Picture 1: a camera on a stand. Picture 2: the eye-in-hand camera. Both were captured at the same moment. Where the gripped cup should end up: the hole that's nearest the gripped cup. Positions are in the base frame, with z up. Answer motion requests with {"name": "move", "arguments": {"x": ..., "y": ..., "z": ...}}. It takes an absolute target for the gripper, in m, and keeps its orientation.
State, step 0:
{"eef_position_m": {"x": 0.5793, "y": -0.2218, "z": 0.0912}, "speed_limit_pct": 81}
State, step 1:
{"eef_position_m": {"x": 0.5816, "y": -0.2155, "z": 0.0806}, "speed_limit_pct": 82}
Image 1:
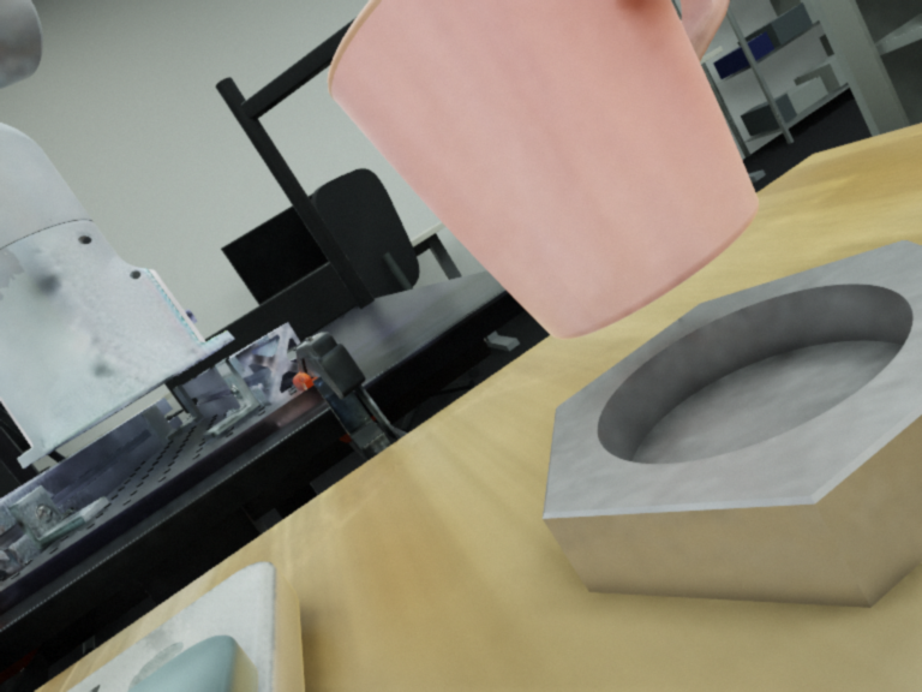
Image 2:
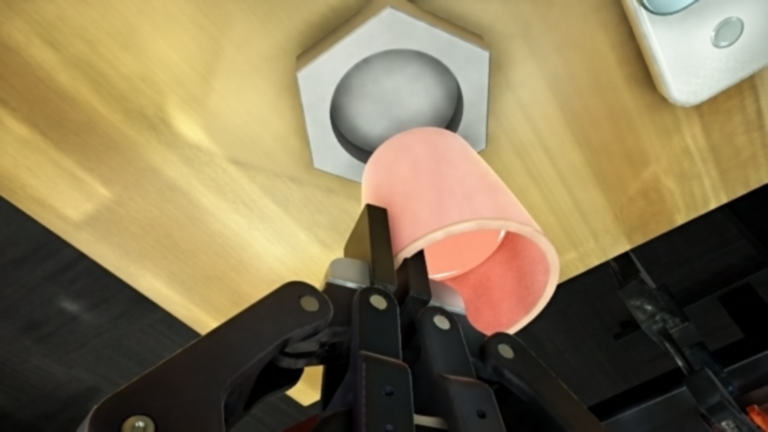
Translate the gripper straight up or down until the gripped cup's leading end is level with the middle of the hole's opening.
{"name": "move", "arguments": {"x": 0.5816, "y": -0.2155, "z": 0.0633}}
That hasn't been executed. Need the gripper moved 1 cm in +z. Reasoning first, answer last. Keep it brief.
Now at {"x": 0.5816, "y": -0.2155, "z": 0.0806}
Move by {"x": 0.0000, "y": 0.0000, "z": 0.0100}
x: 0.5816 + 0.0000 = 0.5816
y: -0.2155 + 0.0000 = -0.2155
z: 0.0806 + 0.0100 = 0.0906
Final answer: {"name": "move", "arguments": {"x": 0.5816, "y": -0.2155, "z": 0.0906}}
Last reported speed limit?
82%
